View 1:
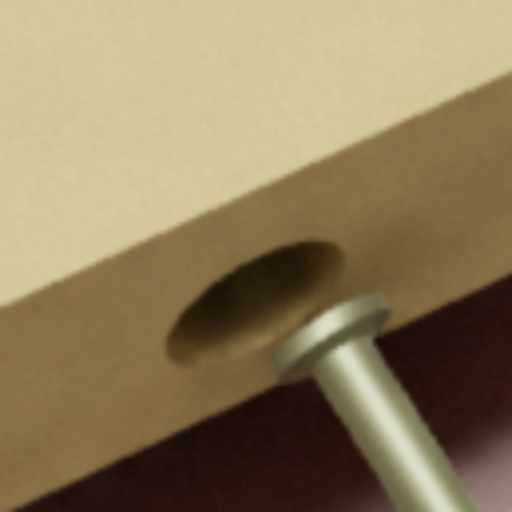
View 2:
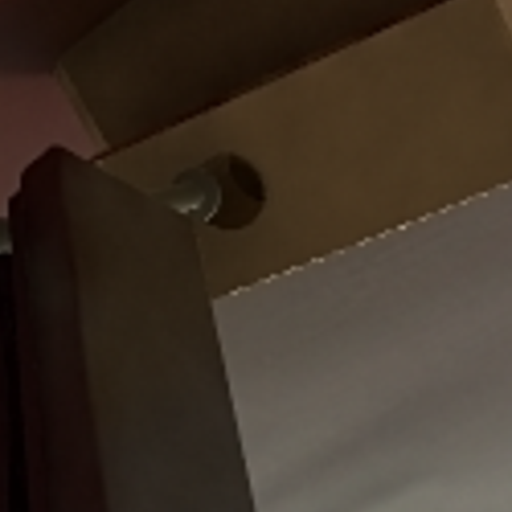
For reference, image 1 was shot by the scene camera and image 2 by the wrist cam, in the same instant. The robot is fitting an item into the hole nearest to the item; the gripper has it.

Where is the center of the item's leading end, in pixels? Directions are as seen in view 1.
[324, 330]
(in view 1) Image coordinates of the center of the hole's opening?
[255, 304]
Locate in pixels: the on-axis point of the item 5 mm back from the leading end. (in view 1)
[383, 422]
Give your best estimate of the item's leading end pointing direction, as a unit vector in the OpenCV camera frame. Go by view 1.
[-0.54, -0.82, 0.18]
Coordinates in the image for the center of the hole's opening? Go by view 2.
[226, 191]
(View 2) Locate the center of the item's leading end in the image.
[197, 194]
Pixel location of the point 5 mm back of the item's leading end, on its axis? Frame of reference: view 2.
[175, 198]
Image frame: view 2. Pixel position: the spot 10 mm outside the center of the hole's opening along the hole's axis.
[194, 215]
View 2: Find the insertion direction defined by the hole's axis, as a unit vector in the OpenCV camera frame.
[0.40, -0.18, 0.90]
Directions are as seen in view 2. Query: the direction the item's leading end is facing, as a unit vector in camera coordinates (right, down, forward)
[0.53, -0.04, 0.85]
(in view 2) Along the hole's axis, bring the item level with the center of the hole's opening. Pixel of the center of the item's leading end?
[204, 189]
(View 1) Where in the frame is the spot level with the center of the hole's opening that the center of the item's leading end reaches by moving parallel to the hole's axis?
[302, 295]
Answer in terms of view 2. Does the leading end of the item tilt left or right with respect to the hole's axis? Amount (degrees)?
8 degrees right
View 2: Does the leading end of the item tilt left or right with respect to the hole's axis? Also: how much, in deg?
8 degrees right
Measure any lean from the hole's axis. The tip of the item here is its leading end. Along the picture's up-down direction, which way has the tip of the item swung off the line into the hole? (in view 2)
Downward
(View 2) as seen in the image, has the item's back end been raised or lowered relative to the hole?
it's been raised.
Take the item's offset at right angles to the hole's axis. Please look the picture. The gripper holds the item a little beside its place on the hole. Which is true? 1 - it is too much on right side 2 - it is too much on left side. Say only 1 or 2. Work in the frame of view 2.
2
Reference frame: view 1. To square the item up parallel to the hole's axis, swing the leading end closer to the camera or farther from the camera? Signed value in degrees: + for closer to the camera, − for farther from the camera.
-11
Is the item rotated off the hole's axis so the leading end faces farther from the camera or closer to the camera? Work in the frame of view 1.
Closer
